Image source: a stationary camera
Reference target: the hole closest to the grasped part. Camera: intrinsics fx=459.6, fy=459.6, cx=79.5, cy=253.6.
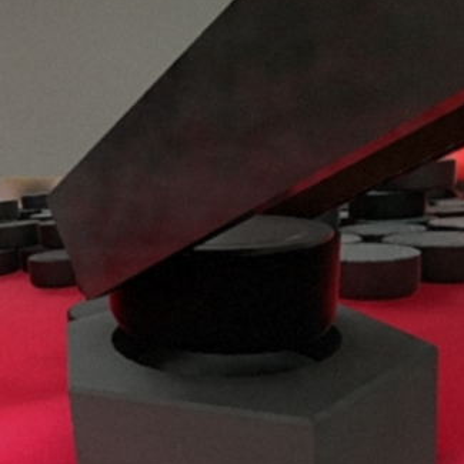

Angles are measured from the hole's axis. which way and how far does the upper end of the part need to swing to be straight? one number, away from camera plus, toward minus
+2.0°
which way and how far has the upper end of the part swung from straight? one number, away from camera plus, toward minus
-2.0°
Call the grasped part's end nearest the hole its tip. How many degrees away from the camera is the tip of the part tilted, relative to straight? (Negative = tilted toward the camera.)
2.0°
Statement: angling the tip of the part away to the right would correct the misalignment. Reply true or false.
true
